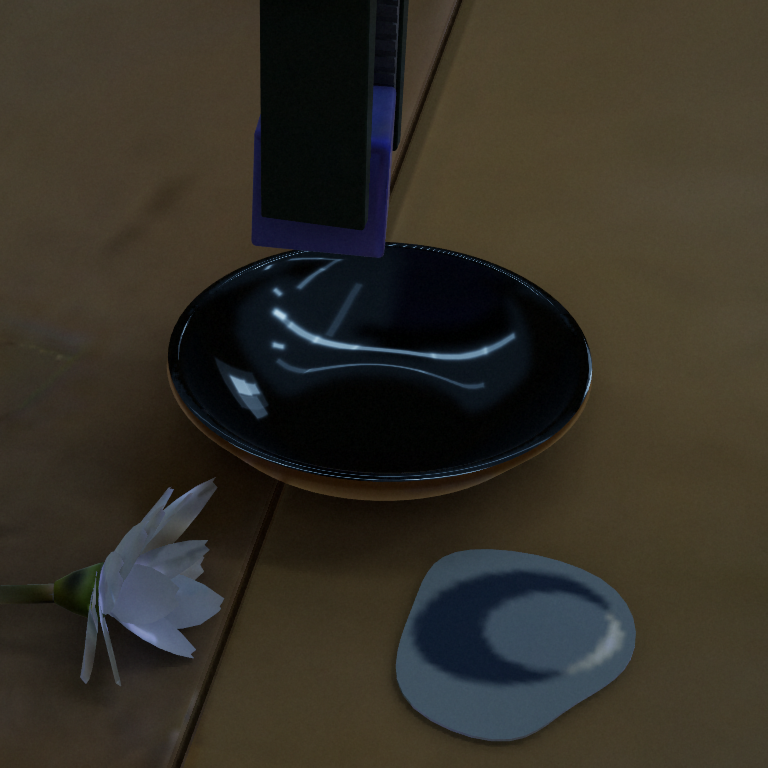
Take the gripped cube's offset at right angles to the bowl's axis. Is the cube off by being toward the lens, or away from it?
Away from the lens, 8.0 mm.

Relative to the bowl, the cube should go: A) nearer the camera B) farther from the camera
A

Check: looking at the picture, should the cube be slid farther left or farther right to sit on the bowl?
Farther right
